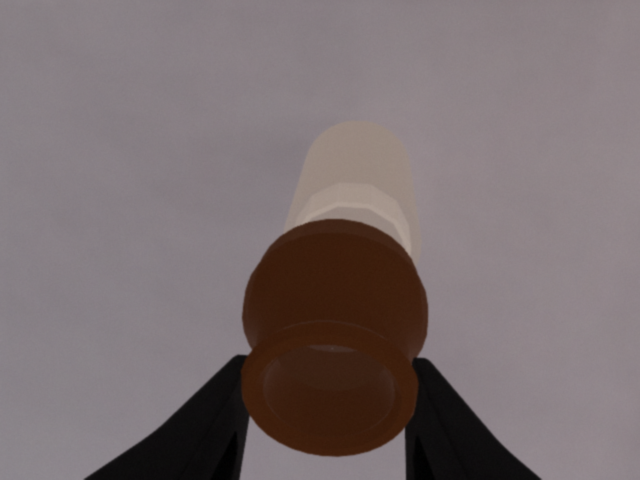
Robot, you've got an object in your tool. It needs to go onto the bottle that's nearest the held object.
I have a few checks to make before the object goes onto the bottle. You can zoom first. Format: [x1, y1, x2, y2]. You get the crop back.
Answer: [180, 20, 560, 400]
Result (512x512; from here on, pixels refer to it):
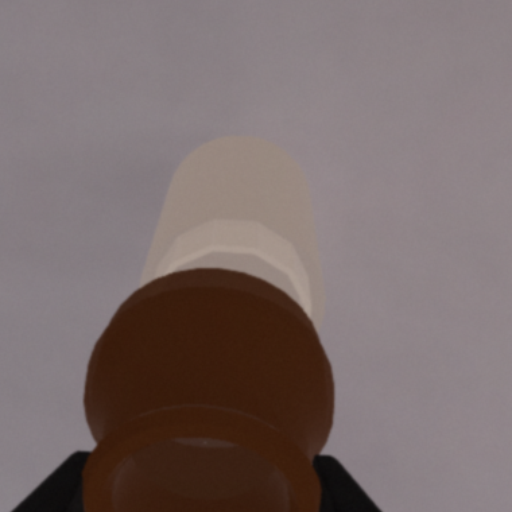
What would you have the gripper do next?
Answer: Move the object 2.6 mm right and 6.8 mm away from the camera. Then slide it straight on.
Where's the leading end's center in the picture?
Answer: (211, 364)
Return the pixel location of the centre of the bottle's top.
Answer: (229, 318)
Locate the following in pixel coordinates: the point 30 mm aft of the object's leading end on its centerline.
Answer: (200, 491)
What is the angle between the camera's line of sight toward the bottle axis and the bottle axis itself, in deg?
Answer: 31 degrees
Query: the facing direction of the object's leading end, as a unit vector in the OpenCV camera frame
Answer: [0.08, -0.51, 0.86]
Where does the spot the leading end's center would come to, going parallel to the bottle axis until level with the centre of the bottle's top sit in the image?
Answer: (219, 289)
